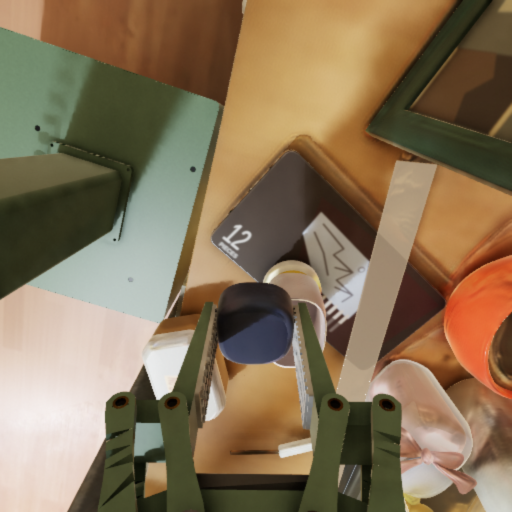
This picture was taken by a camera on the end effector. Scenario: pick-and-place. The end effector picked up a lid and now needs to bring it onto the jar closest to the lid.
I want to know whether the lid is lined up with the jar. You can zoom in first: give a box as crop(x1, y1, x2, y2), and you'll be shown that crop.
crop(120, 170, 350, 400)
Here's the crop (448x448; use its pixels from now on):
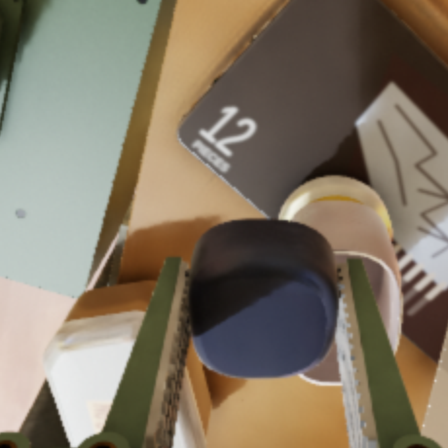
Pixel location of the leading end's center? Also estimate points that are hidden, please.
(264, 283)
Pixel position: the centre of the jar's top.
(343, 319)
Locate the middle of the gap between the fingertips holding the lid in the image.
(263, 291)
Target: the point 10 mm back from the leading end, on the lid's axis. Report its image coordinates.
(264, 309)
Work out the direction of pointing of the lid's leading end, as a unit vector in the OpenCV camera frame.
[-0.01, -0.68, 0.73]
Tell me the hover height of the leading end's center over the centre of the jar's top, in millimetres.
17.7
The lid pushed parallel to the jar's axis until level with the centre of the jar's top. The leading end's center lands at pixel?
(265, 257)
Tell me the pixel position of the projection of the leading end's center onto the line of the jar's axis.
(347, 349)
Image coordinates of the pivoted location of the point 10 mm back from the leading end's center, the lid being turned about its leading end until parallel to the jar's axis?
(262, 299)
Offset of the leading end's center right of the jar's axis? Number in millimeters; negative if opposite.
-25.7
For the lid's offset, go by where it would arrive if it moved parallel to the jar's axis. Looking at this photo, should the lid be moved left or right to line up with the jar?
It should be moved right.
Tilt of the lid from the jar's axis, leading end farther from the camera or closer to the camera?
closer
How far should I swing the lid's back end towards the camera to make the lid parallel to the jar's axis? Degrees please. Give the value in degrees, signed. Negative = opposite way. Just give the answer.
24
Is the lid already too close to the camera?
Yes
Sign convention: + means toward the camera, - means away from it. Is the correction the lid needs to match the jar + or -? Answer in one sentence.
The correction is -.
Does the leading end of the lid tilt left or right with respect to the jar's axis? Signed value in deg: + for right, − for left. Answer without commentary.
-1
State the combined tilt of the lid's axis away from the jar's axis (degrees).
24
